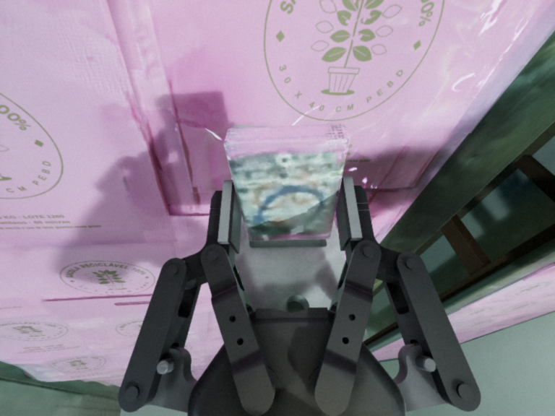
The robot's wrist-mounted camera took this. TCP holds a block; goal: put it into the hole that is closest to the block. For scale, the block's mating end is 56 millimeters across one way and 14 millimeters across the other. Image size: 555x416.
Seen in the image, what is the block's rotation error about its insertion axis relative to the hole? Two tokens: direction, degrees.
clockwise 5

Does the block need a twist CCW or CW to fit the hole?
It needs a 5° twist CCW.

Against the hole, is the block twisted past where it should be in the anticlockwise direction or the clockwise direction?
clockwise

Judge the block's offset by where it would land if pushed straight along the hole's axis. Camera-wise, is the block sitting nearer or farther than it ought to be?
nearer

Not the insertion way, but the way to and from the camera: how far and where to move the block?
1.7 mm farther from the camera

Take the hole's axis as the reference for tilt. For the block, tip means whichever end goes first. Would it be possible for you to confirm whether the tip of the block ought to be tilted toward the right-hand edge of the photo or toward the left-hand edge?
It ought to be tilted toward the left-hand edge.

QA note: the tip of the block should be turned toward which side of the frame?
Left

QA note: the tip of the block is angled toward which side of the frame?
Right
